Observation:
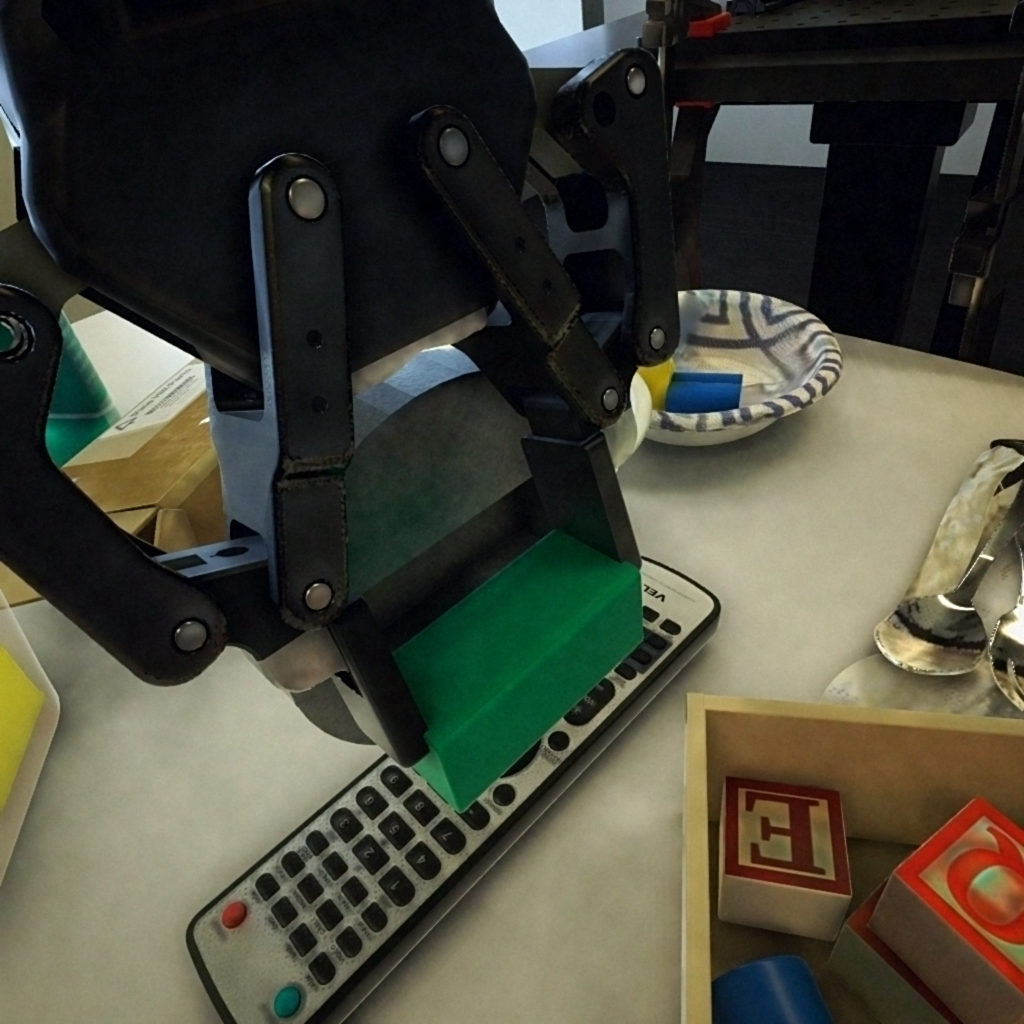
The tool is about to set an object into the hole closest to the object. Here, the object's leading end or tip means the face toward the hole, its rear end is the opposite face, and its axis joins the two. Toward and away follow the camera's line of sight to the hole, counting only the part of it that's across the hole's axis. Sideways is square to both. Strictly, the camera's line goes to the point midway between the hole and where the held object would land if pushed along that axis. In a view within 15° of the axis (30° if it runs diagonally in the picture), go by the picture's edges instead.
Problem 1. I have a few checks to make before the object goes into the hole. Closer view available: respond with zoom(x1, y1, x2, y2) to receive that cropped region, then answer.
zoom(0, 210, 600, 810)
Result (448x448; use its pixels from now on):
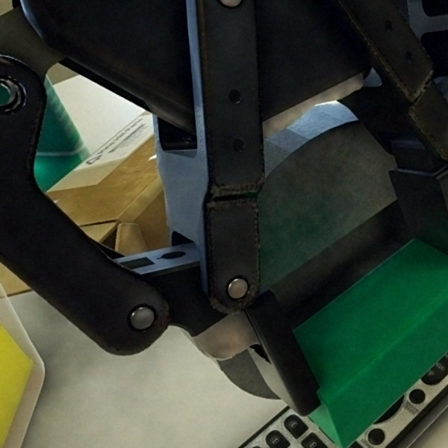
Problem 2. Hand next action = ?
Shift the object 11.2 mm toward the top of the picture and 6.1 mm to the far side. Then push it straight in.
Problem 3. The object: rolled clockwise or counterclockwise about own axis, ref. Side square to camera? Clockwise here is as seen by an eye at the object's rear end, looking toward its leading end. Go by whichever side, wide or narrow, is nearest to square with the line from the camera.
clockwise
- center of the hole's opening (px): (350, 268)
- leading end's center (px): (354, 312)
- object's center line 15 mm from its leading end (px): (387, 336)
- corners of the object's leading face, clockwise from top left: (267, 346), (415, 233), (422, 286), (289, 397)
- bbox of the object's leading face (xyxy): [267, 233, 422, 397]
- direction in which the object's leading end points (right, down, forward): [-0.69, -0.38, 0.62]
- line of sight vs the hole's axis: 52°
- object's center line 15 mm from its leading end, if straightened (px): (387, 337)
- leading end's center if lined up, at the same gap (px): (383, 290)
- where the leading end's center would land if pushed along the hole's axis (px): (322, 288)
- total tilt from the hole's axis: 1°
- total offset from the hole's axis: 12.7 mm
